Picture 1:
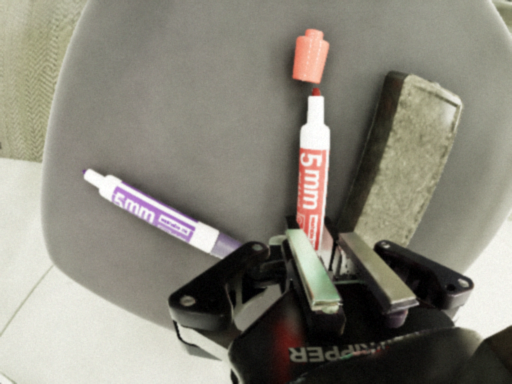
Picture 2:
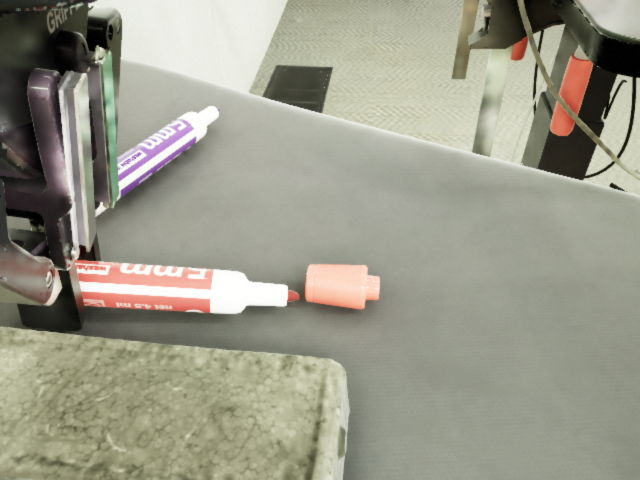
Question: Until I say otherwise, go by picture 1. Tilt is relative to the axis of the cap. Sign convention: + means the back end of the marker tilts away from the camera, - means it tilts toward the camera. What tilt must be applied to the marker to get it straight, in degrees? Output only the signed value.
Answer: +7

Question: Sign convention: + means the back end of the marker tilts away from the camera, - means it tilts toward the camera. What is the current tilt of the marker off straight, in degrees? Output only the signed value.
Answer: -7

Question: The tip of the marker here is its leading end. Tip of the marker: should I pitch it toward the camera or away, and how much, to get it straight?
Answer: Toward, 7°

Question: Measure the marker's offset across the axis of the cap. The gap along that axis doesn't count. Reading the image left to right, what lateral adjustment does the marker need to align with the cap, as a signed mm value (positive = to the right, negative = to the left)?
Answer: -6.3 mm

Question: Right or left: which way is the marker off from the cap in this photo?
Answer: It's off to the right.

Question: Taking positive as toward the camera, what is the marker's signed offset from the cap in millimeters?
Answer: -2.7 mm

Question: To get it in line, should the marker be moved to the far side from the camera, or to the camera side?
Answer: To the camera side, 2.7 mm.

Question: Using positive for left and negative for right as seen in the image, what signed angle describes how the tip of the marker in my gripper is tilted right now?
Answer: 10°

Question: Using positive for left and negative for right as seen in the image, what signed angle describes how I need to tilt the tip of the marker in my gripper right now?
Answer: -10°
